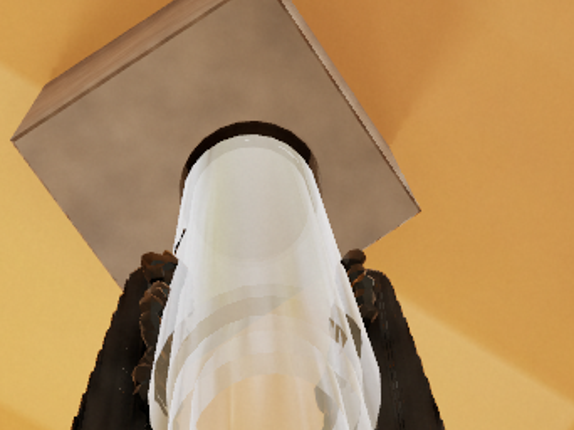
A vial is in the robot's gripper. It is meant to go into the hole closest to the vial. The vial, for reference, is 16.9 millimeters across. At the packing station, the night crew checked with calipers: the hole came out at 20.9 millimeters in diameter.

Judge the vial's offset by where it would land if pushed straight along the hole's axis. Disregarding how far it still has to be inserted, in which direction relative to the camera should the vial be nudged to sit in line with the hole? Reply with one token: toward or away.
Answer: away
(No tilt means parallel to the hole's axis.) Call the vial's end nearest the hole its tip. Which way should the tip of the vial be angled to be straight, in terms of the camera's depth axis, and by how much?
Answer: Toward the camera, 5°
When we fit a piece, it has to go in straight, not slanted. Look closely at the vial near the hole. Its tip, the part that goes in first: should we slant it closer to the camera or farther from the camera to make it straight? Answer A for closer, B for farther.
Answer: A
